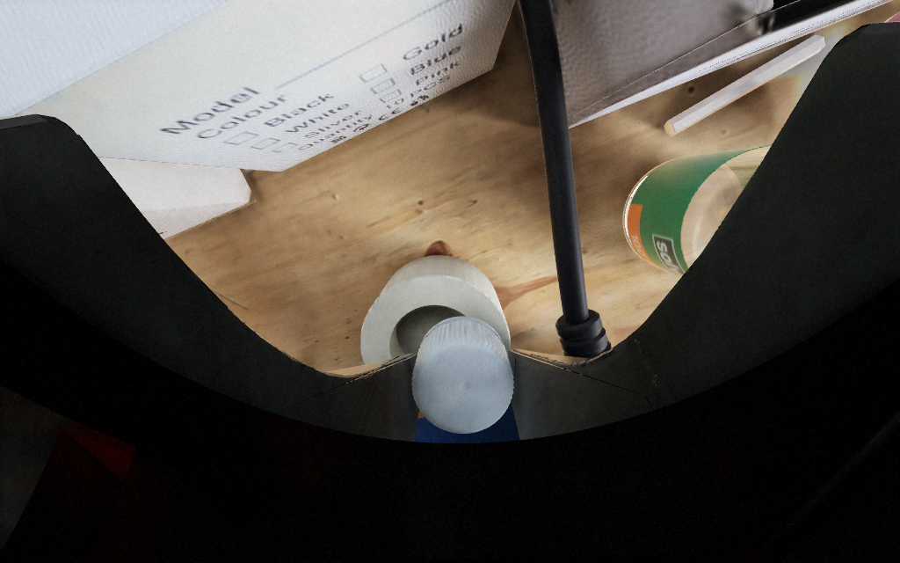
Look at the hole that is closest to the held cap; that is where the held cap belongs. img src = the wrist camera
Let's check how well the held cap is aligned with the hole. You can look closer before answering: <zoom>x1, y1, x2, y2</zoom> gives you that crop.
<zoom>290, 220, 520, 450</zoom>
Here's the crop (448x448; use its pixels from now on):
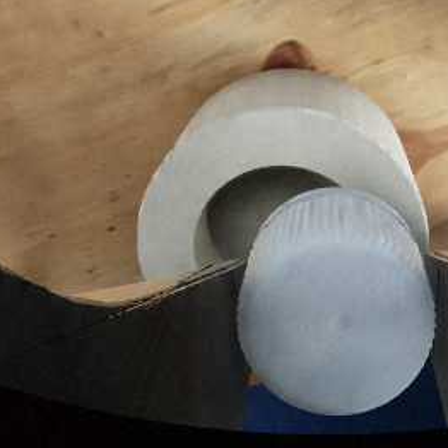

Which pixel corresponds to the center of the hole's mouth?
(282, 249)

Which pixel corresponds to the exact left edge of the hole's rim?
(193, 245)

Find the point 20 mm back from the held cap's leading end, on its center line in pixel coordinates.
(335, 318)

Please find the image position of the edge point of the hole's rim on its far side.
(279, 327)

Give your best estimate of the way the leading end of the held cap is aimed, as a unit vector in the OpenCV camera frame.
[0.03, -0.18, 0.98]

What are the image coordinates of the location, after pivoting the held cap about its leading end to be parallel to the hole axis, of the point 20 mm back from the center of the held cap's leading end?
(336, 329)

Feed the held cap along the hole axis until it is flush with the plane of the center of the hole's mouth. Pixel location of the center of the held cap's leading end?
(334, 262)

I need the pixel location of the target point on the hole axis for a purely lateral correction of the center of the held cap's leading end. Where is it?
(281, 255)

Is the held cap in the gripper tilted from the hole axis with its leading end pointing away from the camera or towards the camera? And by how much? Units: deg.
away, 5°

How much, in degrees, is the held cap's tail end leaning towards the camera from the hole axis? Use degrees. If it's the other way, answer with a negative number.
5

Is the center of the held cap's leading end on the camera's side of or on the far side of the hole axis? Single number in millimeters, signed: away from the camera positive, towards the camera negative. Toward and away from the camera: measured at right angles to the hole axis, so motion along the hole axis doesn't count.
2.3

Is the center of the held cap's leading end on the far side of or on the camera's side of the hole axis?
far side

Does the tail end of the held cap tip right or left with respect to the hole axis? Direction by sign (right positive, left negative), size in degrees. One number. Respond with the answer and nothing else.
-1

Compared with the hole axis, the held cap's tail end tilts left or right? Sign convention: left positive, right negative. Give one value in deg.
1
